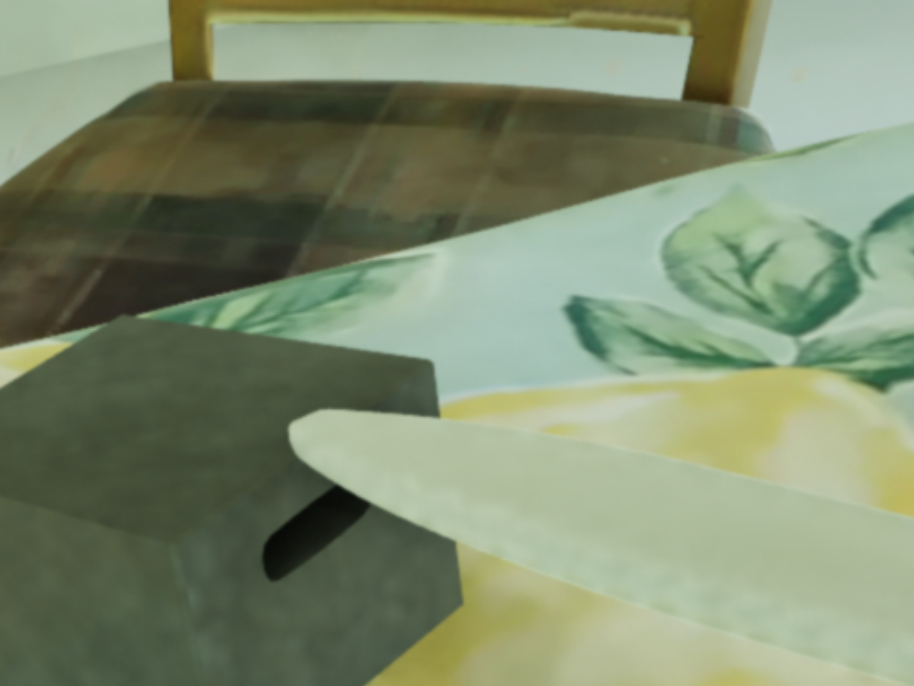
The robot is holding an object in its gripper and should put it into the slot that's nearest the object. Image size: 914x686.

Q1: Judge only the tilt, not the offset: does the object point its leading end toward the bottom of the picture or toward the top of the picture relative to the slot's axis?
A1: up

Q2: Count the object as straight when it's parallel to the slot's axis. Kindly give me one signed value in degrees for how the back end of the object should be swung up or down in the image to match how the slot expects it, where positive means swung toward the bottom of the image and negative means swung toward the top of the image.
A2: -4°

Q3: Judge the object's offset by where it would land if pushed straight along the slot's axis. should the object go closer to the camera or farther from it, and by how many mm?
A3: farther from the camera, 7.2 mm

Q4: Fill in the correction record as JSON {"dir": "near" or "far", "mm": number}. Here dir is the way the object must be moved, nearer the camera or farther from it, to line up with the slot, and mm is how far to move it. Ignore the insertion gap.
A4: {"dir": "far", "mm": 7.2}

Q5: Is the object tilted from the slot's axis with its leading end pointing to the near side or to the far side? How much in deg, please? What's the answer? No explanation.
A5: far side, 4°

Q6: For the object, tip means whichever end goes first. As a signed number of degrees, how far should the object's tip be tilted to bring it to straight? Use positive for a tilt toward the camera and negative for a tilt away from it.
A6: +4°
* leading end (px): (294, 427)
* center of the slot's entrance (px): (318, 525)
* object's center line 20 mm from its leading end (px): (525, 494)
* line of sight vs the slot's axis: 54°
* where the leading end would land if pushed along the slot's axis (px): (283, 425)
